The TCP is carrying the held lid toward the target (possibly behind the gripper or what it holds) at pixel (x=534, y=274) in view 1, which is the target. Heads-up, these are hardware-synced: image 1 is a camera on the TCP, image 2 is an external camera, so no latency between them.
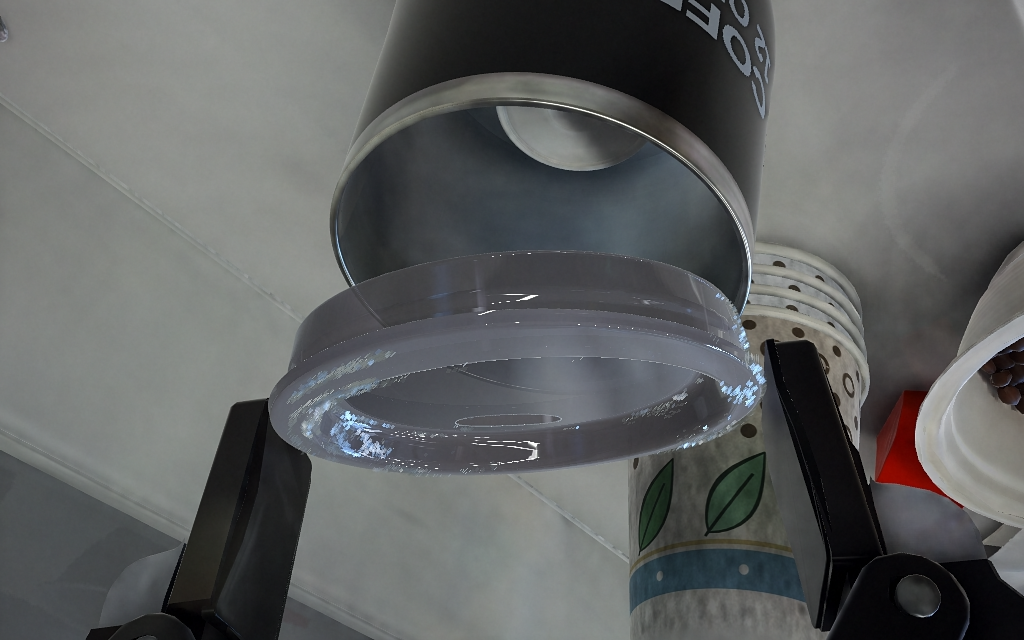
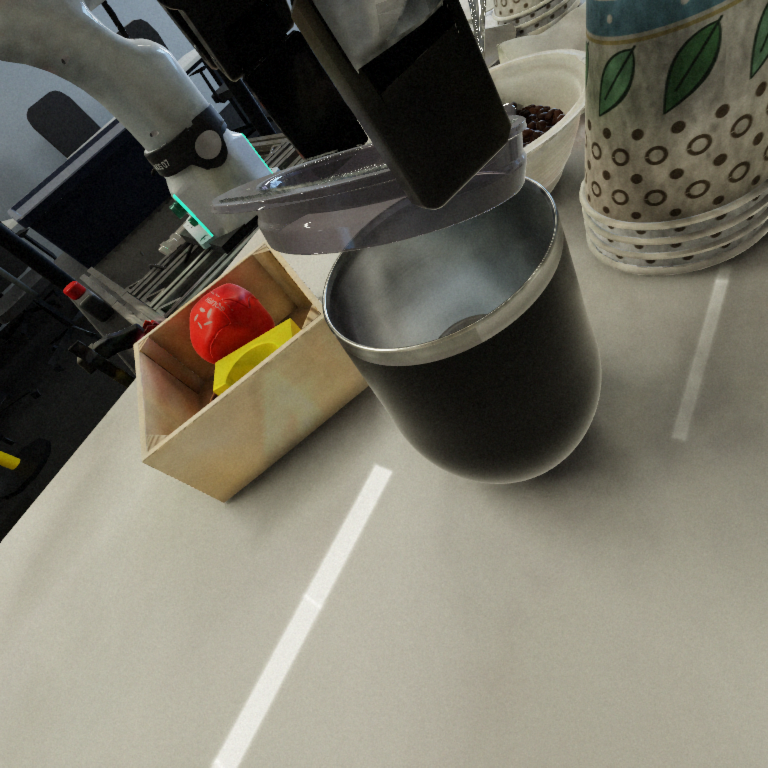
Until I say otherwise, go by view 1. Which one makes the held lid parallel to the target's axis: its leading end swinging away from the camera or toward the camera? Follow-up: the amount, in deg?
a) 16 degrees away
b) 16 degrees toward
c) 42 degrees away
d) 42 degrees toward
a
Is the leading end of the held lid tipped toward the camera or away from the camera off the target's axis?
toward
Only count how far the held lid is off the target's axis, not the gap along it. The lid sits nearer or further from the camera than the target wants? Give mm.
Nearer, 4 mm.
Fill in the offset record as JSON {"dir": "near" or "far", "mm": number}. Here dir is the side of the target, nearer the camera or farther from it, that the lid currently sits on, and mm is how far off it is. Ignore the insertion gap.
{"dir": "near", "mm": 4}
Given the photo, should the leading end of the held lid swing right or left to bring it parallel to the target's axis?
right
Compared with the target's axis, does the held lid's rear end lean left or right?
right
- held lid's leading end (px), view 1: (516, 342)
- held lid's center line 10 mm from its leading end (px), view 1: (520, 398)
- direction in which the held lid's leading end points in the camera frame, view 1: [-0.06, -0.93, 0.36]
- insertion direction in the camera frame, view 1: [0.17, -0.77, 0.62]
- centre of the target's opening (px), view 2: (426, 252)
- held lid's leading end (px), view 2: (389, 209)
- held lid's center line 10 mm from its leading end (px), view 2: (382, 171)
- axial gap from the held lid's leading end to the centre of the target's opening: 19 mm
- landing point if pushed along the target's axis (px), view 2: (416, 259)
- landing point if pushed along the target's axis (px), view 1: (534, 259)
